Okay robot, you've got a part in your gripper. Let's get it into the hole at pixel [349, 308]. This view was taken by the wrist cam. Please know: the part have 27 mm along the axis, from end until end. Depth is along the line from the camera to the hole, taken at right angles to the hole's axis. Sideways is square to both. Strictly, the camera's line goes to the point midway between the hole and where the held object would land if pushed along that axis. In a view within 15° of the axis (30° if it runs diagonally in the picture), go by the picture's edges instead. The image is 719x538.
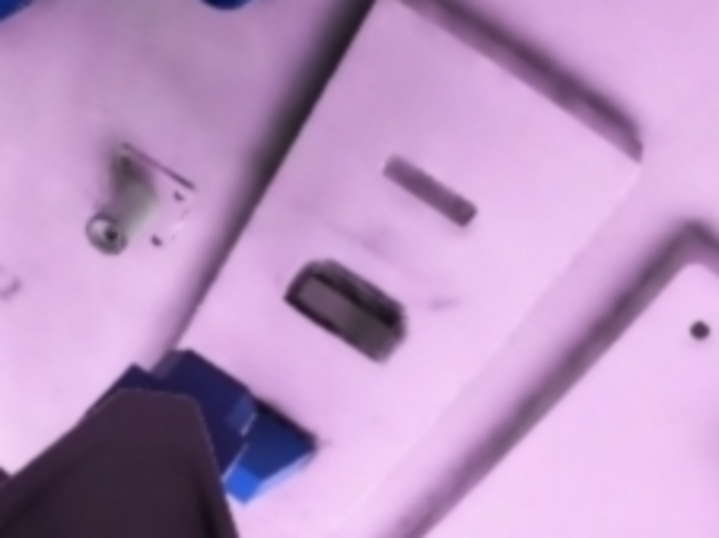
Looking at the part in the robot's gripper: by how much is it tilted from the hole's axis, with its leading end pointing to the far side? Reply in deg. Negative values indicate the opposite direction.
0
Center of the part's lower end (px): (209, 386)
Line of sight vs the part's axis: 44°
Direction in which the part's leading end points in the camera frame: [0.46, -0.51, 0.73]
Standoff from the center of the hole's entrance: 33 mm
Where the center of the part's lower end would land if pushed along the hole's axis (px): (280, 284)
